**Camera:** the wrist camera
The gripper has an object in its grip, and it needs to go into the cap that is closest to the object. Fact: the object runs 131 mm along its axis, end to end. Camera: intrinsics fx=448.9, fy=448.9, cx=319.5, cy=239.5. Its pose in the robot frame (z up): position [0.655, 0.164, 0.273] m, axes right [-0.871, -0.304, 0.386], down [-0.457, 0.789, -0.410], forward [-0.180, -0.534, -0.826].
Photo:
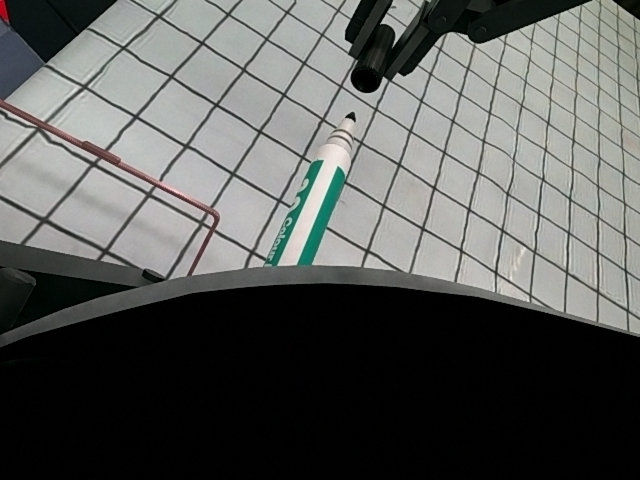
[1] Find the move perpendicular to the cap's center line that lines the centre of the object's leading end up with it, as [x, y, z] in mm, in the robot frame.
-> [0.1, 0.0, -3.0]
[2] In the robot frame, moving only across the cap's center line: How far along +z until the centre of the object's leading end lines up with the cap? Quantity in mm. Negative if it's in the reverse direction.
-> -3.0
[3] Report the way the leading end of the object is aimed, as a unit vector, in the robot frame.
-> [-0.01, -1.00, 0.00]
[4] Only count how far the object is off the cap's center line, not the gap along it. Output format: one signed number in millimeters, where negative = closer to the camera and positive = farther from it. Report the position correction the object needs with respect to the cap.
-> 2.9
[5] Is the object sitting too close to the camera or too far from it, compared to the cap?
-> Too close
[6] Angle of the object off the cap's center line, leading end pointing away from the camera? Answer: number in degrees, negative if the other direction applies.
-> -1
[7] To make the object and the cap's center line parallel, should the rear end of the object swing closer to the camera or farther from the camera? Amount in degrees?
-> 1° closer
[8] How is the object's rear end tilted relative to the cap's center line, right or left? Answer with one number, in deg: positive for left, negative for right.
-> 1
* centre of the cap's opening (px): (365, 80)
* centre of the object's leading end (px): (353, 112)
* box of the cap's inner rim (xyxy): [353, 69, 377, 91]
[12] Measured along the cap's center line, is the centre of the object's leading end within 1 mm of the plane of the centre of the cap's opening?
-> no
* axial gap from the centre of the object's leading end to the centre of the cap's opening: 29.6 mm
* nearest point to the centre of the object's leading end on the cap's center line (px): (350, 116)
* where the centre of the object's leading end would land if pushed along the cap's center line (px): (368, 76)
